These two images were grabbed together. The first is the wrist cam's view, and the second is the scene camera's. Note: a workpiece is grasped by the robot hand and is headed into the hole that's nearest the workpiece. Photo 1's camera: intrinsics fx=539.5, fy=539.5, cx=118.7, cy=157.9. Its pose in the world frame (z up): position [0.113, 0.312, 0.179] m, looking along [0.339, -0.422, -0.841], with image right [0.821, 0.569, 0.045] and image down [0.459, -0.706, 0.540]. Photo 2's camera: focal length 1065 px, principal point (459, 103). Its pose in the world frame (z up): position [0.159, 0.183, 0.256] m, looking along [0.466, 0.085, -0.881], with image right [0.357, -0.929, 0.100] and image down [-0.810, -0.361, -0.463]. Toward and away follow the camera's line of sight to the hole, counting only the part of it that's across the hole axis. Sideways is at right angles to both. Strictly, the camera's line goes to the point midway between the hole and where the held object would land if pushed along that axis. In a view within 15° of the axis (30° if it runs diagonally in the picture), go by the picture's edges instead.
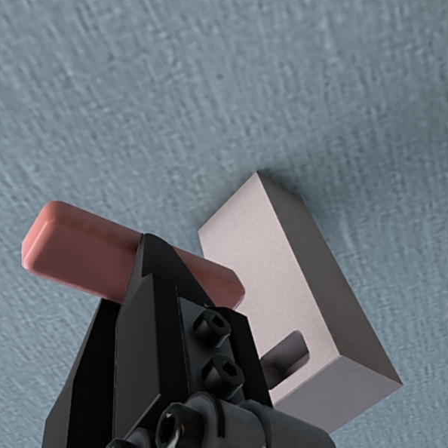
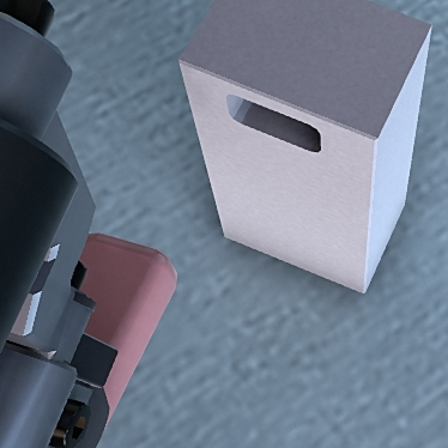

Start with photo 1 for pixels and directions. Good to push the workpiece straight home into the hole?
Not yet. Tilt the workpiece's tail end 5° up in the image, pivoting on its leading end. Turn it 9° clockwise, as seen from its tail end. Shift the workpiece 7.4 mm down in the image and 7.6 mm away from the camera. Then guide it straight in.

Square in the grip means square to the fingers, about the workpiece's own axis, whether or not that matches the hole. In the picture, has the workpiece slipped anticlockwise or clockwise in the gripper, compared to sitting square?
anticlockwise

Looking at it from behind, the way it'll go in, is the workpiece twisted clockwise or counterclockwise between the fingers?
counterclockwise

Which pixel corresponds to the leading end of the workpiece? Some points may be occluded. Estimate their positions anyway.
(227, 304)

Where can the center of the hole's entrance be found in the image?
(282, 360)

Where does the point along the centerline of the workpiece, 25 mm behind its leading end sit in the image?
(150, 275)

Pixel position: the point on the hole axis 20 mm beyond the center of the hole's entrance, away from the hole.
(232, 336)

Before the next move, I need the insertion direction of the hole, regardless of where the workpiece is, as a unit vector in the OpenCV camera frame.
[0.82, 0.46, 0.34]

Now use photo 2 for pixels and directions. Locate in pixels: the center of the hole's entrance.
(273, 124)

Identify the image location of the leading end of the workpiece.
(135, 249)

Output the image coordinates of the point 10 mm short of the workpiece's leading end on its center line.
(107, 301)

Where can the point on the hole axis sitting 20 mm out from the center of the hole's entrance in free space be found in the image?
(223, 217)

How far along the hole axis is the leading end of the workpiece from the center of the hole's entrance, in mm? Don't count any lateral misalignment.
31.3 mm

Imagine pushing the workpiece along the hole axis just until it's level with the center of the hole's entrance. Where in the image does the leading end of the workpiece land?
(220, 99)

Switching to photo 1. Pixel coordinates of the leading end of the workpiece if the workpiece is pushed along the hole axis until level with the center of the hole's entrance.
(310, 344)

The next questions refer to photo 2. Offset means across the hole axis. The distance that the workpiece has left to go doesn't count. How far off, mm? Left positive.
10.5 mm
